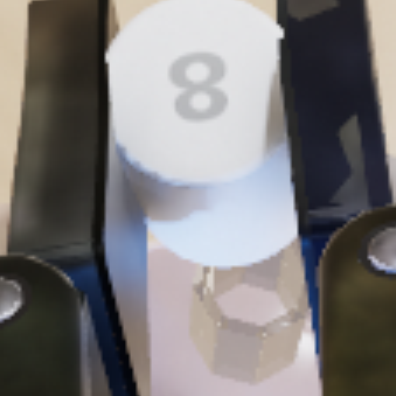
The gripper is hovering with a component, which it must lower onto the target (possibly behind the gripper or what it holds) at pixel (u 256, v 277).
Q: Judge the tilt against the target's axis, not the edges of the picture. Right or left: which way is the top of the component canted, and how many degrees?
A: Left, 6 degrees

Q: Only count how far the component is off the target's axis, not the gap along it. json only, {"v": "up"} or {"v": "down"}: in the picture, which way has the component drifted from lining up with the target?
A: {"v": "up"}

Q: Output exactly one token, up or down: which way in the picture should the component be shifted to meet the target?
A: down

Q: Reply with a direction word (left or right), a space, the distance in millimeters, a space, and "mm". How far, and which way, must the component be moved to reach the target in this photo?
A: right 4 mm

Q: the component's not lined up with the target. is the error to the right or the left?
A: to the left

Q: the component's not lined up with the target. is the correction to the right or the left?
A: to the right
